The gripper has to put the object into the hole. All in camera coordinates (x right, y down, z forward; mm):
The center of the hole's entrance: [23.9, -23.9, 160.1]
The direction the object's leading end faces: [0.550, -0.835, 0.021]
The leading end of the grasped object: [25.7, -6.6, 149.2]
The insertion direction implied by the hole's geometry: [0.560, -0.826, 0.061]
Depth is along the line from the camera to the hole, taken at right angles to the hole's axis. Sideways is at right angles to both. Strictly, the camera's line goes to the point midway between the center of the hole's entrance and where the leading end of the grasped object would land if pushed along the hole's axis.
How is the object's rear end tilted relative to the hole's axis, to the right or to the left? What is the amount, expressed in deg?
Right, 1°
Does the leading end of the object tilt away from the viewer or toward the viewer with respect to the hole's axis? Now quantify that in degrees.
Toward, 2°
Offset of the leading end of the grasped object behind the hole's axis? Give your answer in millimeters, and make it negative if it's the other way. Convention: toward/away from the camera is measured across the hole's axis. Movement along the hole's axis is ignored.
-9.2
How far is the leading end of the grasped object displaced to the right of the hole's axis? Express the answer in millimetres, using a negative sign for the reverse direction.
+12.0
